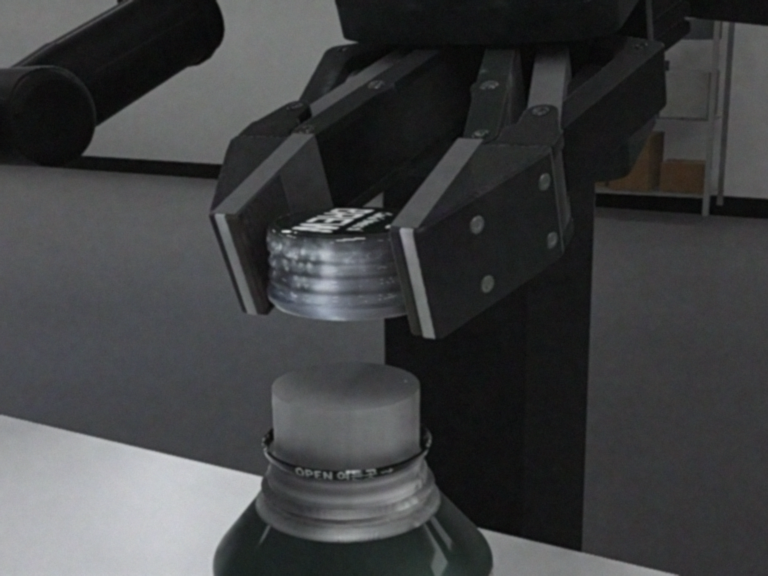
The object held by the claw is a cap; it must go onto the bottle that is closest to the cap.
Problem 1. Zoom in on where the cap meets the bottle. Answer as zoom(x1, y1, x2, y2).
zoom(190, 170, 480, 460)
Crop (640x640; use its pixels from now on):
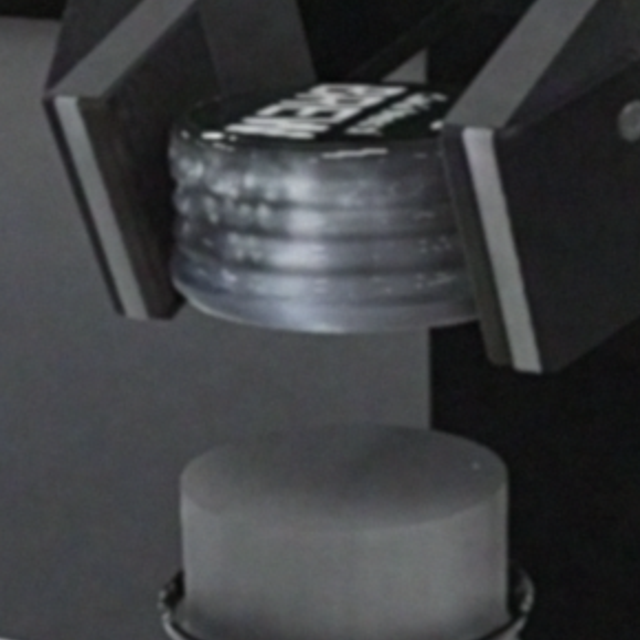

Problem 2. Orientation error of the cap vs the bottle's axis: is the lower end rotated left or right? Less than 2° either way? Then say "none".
none

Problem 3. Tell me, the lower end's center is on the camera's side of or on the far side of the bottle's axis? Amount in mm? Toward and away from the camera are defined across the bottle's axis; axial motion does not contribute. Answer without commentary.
0.5 mm to the far side

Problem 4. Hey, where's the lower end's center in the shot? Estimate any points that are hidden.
(362, 284)

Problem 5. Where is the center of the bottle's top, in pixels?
(343, 473)

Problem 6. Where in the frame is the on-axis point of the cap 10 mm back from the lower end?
(359, 187)

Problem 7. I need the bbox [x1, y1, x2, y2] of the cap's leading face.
[173, 239, 549, 336]

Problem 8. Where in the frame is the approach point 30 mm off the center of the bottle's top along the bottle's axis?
(337, 189)

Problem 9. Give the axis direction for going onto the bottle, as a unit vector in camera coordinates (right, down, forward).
[0.01, 0.97, 0.24]

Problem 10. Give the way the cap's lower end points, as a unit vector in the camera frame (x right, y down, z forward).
[0.02, 0.97, 0.25]

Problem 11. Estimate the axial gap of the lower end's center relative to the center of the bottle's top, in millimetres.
20.0
